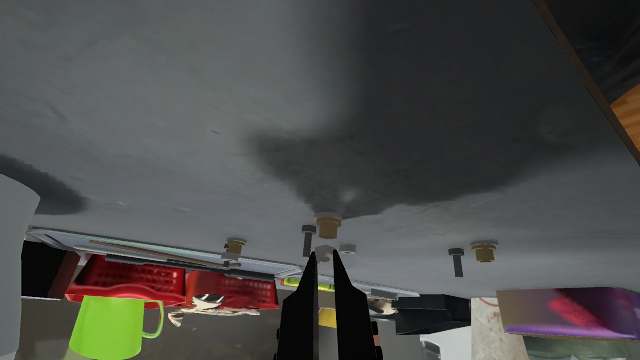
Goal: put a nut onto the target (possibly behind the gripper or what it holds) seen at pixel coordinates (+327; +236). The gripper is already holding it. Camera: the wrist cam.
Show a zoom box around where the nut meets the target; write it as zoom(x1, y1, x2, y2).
zoom(270, 190, 370, 290)
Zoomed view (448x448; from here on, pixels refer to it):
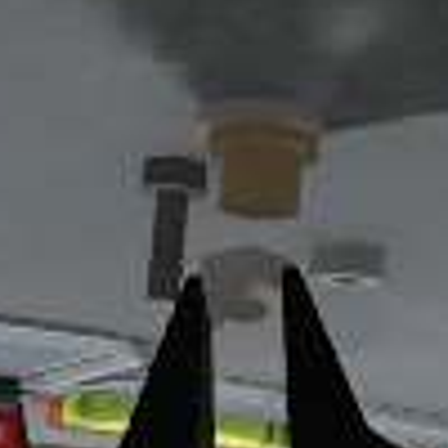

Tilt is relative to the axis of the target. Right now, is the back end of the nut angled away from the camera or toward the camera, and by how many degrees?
Toward the camera, 21 degrees

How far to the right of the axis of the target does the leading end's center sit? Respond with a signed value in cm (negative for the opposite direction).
-0.12

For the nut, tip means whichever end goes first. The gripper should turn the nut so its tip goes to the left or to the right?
So the tip goes to the right.

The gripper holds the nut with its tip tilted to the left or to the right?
The tip is tilted to the left.
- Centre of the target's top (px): x=258, y=210
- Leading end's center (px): x=244, y=273
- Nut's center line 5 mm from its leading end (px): x=246, y=310
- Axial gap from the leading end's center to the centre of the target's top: 0.72 cm
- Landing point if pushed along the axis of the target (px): x=248, y=215
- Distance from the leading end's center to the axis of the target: 0.29 cm
